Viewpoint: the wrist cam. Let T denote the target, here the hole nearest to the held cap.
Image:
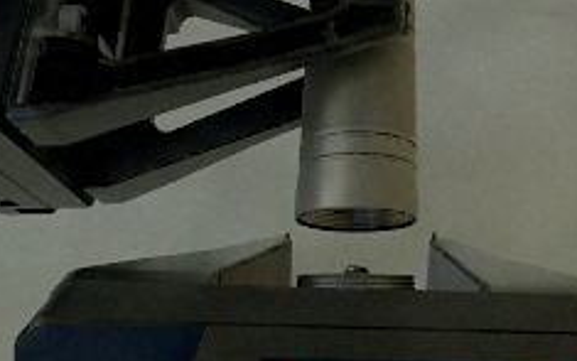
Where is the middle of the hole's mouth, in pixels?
(356, 220)

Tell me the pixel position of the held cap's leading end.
(356, 264)

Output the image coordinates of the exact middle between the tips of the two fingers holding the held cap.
(359, 267)

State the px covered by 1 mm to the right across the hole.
4.7

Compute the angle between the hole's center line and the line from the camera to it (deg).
79

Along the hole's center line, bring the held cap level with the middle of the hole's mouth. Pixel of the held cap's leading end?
(358, 213)

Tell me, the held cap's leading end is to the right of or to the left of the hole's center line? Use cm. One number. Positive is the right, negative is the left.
0.03

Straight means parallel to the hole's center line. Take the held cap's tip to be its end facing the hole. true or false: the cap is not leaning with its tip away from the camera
true

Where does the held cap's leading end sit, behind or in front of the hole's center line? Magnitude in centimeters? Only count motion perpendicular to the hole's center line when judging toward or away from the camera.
Can't tell exactly from this view: somewhere between 1.60 cm in front and 0.50 cm in front. A closer look or another angle would help.
